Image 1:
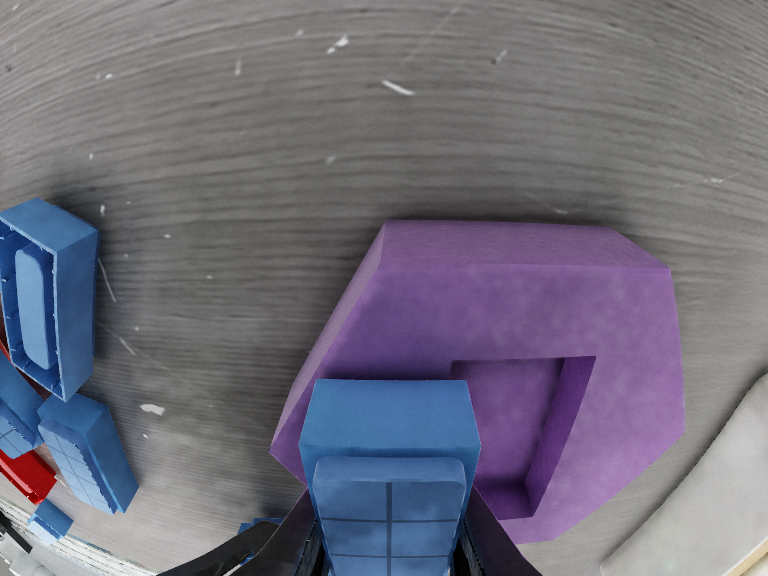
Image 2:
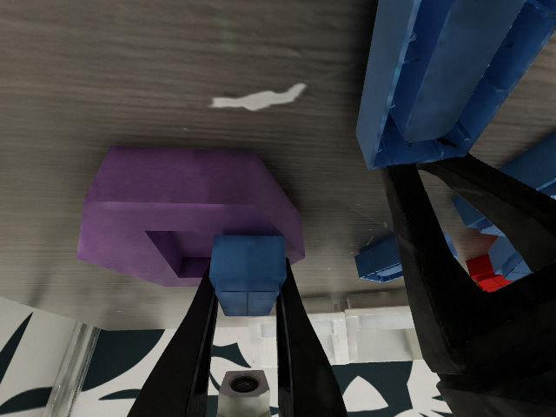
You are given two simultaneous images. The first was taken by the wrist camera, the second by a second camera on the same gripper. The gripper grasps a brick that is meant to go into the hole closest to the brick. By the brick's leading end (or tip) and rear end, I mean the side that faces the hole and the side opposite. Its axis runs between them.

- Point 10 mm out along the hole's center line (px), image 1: [510, 488]
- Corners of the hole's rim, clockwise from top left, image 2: [144, 230], [222, 231], [230, 277], [178, 277]
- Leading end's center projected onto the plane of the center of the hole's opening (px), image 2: [249, 256]

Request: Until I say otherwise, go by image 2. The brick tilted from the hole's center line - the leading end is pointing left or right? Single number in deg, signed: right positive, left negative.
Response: 1
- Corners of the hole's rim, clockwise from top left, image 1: [451, 360], [596, 355], [533, 516], [430, 523]
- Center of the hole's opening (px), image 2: [196, 258]
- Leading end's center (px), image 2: [249, 260]
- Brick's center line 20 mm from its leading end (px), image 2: [247, 297]
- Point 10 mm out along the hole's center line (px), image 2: [193, 276]
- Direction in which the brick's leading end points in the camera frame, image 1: [0.03, -0.41, 0.91]
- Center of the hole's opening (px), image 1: [503, 458]
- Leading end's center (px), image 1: [390, 474]
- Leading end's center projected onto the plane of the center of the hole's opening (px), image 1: [390, 468]

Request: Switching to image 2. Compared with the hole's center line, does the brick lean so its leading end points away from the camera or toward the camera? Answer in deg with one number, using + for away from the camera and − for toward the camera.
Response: -1

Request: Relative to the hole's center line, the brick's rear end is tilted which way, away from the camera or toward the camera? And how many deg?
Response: Away, 1 degree
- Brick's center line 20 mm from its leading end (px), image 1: [389, 540]

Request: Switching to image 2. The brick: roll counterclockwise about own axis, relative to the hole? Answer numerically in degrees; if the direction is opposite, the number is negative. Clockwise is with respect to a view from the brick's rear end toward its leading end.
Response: 0

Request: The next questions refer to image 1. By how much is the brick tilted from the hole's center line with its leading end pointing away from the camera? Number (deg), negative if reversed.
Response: 1
